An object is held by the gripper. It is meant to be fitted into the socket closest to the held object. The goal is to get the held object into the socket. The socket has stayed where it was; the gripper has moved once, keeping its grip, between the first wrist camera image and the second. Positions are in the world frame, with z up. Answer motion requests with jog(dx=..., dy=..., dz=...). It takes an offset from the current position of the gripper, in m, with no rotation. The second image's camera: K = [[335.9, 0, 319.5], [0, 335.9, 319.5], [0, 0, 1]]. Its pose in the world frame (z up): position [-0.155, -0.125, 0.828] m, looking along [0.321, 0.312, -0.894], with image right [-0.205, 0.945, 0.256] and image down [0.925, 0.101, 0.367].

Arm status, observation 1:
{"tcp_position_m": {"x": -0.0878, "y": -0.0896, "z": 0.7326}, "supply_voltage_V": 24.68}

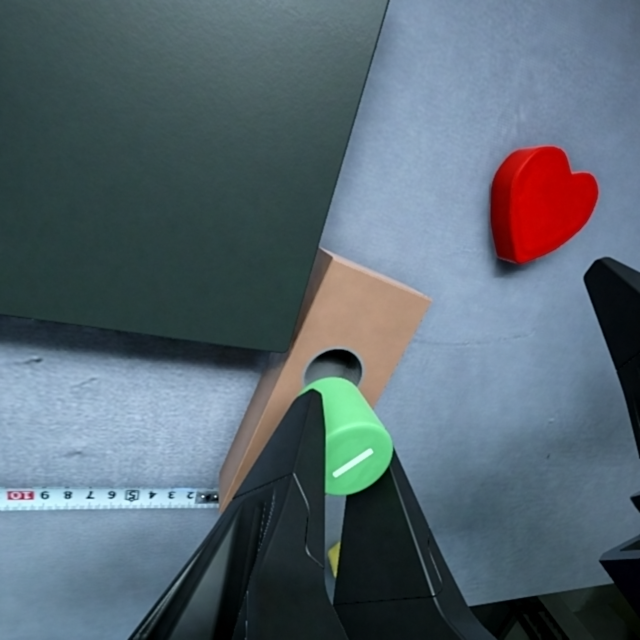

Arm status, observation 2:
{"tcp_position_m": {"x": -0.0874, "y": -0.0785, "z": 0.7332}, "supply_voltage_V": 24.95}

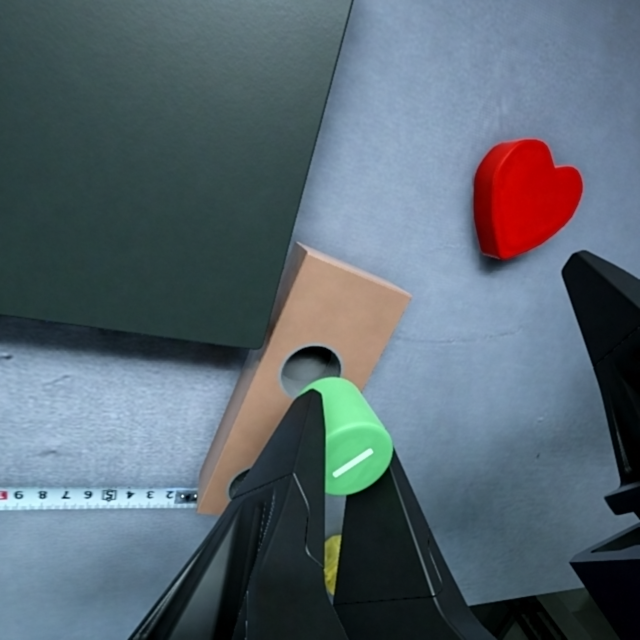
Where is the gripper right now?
{"x": -0.0874, "y": -0.0785, "z": 0.7332}
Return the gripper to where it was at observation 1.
jog(dx=-0.0004, dy=-0.0111, dz=-0.0006)
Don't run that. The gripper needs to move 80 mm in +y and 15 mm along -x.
jog(dx=-0.0150, dy=0.0800, dz=0.0000)
